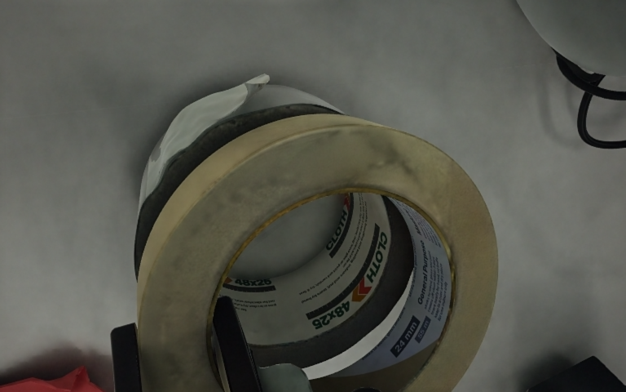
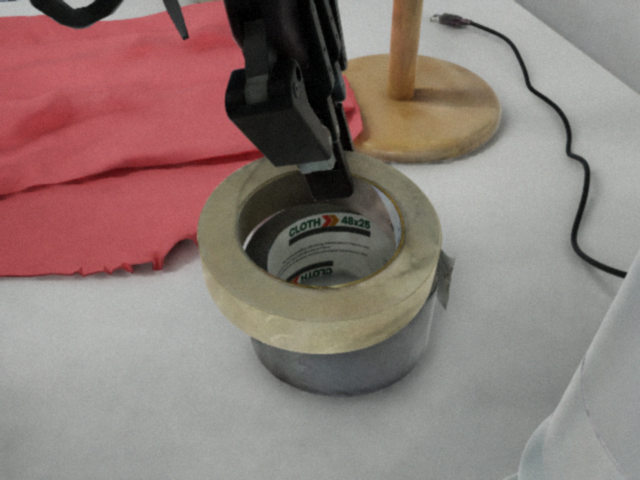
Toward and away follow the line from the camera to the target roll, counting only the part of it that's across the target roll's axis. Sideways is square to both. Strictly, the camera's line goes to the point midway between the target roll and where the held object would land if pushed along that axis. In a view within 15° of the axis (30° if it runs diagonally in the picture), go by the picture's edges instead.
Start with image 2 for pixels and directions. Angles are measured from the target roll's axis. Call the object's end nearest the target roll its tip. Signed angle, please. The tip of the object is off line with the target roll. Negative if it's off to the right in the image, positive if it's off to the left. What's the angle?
3°
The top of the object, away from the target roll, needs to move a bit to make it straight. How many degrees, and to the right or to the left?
3° to the left
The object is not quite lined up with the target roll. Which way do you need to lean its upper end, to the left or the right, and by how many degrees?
To the left, 3°
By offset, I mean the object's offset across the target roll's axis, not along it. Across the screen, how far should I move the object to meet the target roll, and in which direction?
11.0 mm to the right
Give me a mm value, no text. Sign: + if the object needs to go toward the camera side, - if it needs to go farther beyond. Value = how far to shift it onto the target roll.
-4.9
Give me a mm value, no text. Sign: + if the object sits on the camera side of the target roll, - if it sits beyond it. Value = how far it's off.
4.9
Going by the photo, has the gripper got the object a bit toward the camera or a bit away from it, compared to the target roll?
A bit toward the camera, 4.9 mm.
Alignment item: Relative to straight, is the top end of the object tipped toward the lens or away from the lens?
The top end is tipped 5° toward the lens.
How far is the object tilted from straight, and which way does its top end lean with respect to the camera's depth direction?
5 degrees, top end toward the camera
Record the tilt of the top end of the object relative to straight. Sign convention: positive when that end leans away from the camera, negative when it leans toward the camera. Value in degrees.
-5°
